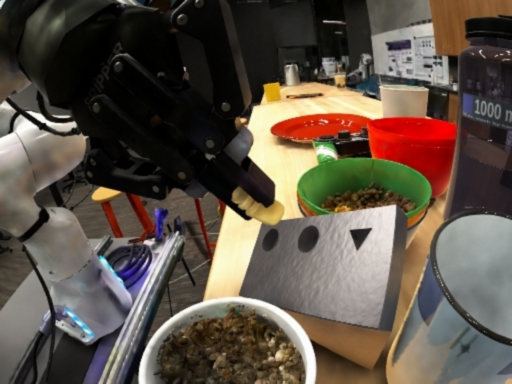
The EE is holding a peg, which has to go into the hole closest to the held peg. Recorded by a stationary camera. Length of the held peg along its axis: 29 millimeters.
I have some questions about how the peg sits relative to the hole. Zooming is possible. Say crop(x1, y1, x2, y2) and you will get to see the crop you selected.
crop(210, 150, 330, 270)
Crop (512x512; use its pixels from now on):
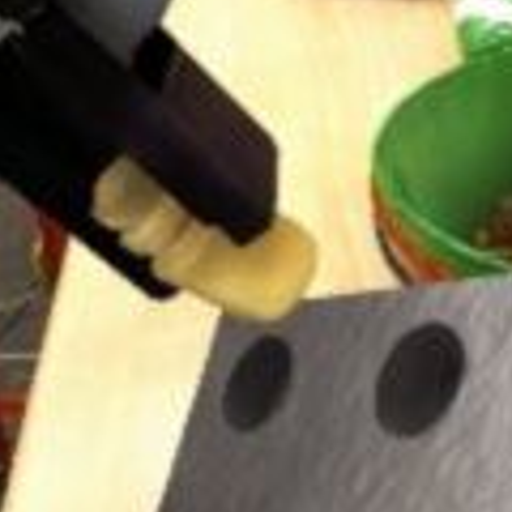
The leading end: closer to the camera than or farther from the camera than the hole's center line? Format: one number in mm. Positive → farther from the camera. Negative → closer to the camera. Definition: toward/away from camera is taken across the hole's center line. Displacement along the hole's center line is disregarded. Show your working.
Leading end at (288, 277), hole at (418, 379)
Gap along the axis ≈ 22.1 mm
Pushed straight in, it lands at (395, 341)
Its miss has a component of 38.2 px farther from the camera
Scale that way ≈ 4.74 px/mm
Offset = 38.2 / 4.74 = 8.1 mm
Answer: 8.1
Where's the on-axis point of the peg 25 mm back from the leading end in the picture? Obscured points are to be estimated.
(134, 196)
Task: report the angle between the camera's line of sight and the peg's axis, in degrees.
57 degrees
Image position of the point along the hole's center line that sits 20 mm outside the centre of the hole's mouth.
(319, 323)
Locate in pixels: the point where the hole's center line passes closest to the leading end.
(308, 316)
